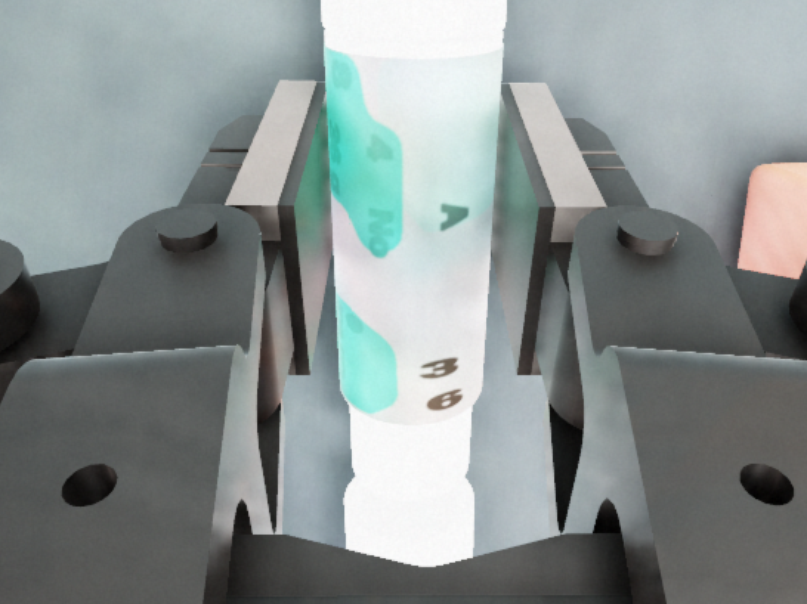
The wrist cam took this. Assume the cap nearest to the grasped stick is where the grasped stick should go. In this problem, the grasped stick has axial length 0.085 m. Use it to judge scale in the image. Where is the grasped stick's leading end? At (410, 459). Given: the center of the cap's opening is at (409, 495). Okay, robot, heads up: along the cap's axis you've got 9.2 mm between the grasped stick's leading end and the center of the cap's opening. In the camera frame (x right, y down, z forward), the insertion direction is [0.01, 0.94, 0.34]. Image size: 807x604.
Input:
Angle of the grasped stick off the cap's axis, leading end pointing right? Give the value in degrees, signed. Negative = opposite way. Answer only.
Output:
-1

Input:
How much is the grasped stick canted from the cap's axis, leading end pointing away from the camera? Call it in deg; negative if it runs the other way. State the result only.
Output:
7

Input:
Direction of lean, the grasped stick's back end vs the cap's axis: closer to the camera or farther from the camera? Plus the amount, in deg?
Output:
7 degrees closer

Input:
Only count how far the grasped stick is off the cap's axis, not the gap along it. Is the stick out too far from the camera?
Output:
No

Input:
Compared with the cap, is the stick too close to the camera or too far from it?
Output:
Too close

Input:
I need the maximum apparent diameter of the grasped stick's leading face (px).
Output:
116

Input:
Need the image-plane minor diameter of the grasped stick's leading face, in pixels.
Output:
80

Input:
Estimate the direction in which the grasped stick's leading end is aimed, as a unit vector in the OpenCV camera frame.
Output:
[-0.01, 0.89, 0.45]

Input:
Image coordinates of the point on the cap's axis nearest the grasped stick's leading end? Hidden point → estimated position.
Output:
(408, 451)

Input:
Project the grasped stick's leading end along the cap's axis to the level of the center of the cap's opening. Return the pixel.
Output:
(411, 503)

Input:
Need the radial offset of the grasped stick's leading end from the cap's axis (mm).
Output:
2.3

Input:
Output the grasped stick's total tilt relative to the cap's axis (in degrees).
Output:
7
